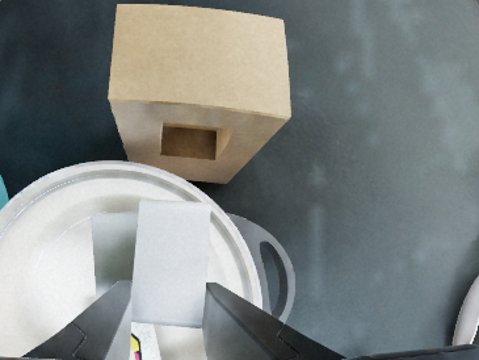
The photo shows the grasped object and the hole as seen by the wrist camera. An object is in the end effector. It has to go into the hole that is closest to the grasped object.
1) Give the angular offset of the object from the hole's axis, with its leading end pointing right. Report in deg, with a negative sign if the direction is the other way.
0
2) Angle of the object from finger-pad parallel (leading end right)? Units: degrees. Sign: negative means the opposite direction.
+5
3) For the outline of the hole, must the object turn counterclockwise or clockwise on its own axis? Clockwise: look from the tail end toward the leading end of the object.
clockwise
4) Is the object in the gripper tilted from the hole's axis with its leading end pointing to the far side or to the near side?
far side
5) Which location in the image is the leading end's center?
[177, 213]
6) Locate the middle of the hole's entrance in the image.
[192, 143]
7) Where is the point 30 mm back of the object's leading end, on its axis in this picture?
[170, 302]
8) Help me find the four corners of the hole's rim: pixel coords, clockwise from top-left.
[159, 122], [235, 129], [216, 160], [159, 155]
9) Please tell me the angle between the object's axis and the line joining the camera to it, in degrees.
77°
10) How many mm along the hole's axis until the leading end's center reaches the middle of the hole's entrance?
25.0 mm
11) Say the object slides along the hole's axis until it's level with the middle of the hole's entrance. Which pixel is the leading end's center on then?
[181, 142]
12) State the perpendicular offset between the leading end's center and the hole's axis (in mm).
3.8 mm
